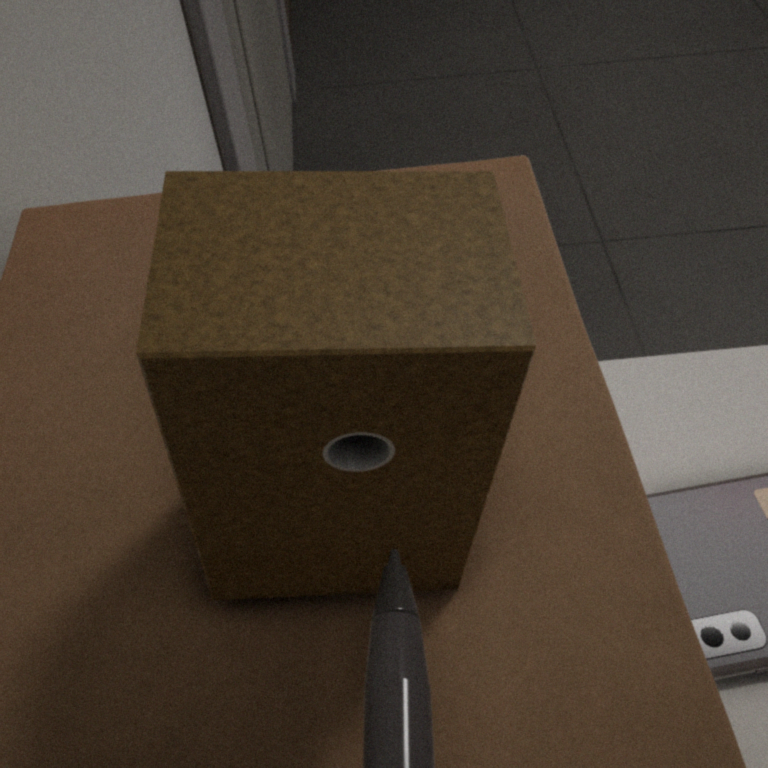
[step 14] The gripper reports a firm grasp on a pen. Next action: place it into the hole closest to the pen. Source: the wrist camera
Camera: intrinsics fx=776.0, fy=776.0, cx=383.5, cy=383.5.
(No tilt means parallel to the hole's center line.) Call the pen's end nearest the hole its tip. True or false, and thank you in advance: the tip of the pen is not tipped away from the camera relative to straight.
False
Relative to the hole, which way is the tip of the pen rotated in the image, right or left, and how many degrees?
Right, 3 degrees
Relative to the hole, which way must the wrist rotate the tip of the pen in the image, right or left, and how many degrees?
Left, 3 degrees
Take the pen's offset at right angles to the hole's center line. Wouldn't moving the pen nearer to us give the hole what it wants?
Yes
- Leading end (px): [394, 549]
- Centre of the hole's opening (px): [358, 452]
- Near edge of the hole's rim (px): [357, 435]
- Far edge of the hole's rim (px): [360, 469]
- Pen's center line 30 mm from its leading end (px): [398, 753]
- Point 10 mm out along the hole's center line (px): [362, 506]
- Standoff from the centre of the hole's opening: 16.1 mm
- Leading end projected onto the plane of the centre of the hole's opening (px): [386, 461]
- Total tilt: 6°
